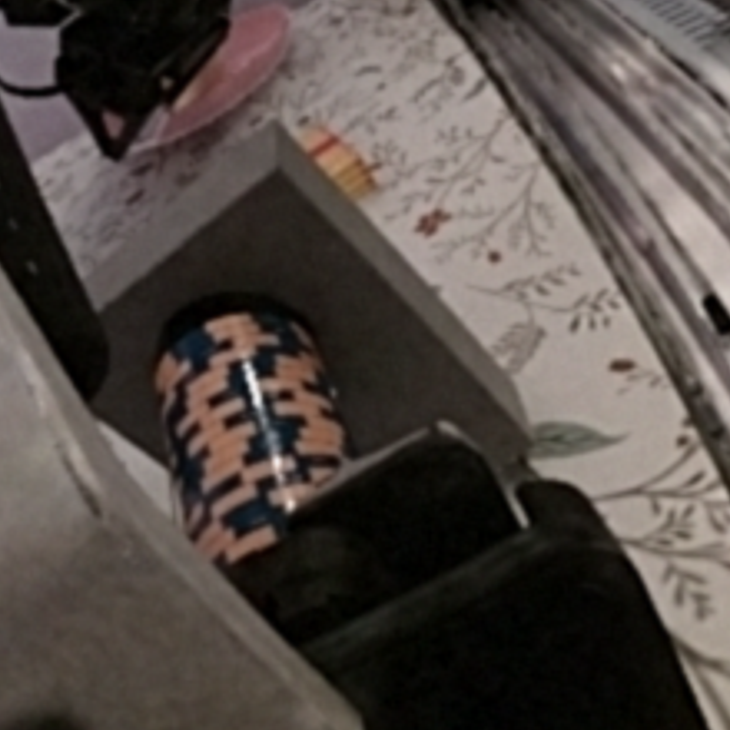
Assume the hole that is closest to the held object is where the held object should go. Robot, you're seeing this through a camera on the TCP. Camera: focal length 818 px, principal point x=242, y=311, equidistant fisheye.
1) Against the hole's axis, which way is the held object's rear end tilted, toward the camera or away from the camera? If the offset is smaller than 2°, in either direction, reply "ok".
away
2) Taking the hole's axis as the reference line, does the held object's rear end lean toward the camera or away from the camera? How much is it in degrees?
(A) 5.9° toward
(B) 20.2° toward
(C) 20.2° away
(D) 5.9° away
D
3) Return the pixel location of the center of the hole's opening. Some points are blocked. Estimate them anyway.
x=238, y=361
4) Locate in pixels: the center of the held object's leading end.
x=237, y=376
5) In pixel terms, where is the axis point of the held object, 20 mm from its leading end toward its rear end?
x=256, y=439
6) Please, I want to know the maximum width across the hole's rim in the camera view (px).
167
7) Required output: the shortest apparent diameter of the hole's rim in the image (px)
131
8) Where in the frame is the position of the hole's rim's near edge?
x=240, y=291
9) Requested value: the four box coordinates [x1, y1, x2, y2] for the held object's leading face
[155, 313, 316, 431]
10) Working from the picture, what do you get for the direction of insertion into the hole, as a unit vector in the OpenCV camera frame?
[0.01, -0.58, 0.82]
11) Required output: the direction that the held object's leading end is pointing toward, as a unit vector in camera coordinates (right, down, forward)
[-0.22, -0.64, 0.73]
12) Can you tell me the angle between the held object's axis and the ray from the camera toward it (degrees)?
47.2
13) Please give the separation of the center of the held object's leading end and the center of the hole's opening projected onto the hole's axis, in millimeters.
6.0
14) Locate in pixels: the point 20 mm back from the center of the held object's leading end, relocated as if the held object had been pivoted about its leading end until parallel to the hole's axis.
x=235, y=434
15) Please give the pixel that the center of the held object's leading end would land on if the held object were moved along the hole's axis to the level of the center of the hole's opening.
x=237, y=360
